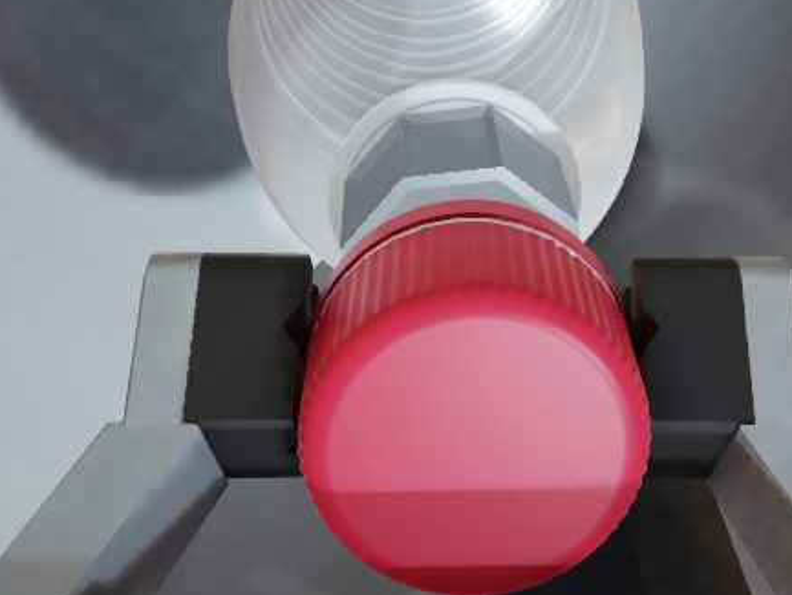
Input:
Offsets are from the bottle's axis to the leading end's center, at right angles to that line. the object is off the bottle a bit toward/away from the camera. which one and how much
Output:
away, 4.3 mm

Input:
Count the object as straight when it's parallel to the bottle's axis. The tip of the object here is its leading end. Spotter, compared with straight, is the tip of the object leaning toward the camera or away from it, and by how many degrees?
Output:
Away from the camera, 6°
